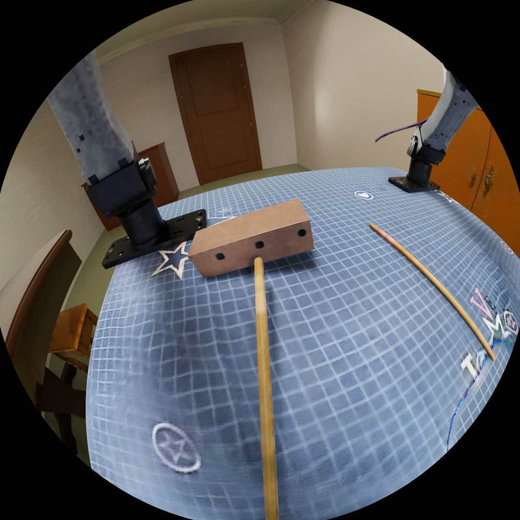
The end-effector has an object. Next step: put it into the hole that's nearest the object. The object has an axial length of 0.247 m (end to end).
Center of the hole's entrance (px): (259, 244)
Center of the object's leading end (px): (258, 259)
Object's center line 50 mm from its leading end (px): (261, 309)
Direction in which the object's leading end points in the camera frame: [-0.04, -0.68, 0.73]
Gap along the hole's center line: 15.7 mm
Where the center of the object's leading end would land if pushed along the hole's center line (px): (257, 247)
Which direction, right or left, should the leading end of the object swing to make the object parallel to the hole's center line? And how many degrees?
0°
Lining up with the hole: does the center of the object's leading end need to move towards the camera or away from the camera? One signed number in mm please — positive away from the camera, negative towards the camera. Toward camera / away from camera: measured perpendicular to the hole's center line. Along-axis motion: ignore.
-2.8
